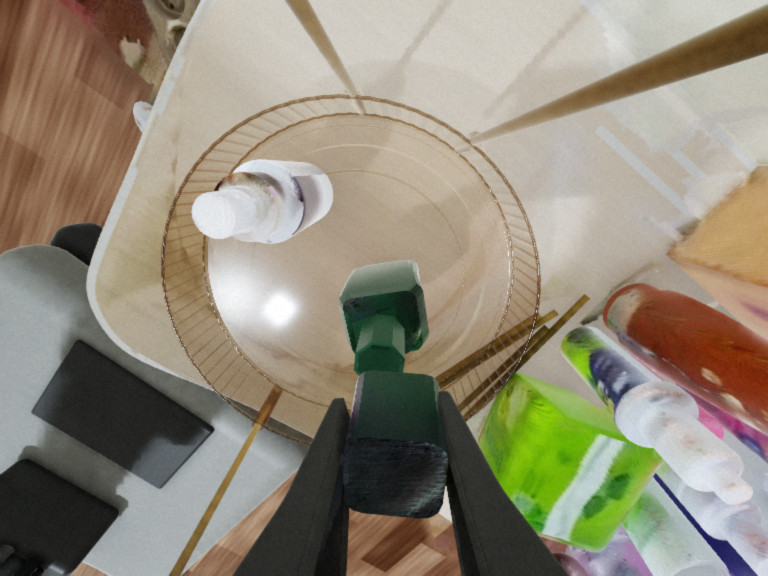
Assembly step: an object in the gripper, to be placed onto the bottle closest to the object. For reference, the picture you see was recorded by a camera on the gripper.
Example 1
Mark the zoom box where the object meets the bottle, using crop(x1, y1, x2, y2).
crop(290, 330, 510, 550)
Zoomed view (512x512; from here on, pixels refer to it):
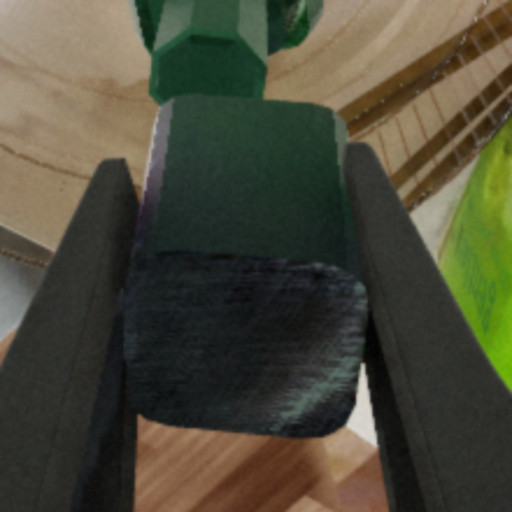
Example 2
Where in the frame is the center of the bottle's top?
(207, 80)
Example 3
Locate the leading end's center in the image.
(247, 179)
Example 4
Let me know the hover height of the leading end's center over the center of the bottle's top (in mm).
28.2
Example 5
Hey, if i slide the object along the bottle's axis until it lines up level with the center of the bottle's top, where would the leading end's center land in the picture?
(248, 79)
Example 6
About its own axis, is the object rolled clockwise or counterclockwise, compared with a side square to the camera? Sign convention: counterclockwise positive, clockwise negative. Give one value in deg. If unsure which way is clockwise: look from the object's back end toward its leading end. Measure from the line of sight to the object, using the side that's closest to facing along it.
-3
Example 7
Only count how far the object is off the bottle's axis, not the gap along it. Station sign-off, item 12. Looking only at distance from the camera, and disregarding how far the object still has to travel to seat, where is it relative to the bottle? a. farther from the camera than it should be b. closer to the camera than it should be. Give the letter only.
b
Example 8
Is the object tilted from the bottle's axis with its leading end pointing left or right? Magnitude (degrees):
1 degree right
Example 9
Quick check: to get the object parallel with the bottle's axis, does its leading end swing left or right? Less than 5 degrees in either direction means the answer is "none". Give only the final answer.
none
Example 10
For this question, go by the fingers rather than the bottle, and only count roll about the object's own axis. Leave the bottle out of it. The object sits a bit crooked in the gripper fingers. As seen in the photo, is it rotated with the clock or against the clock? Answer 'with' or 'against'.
with
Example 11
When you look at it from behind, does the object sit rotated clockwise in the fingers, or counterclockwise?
clockwise
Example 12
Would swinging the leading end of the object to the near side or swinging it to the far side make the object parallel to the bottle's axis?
near side
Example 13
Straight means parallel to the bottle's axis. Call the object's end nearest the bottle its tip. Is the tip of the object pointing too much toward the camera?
No
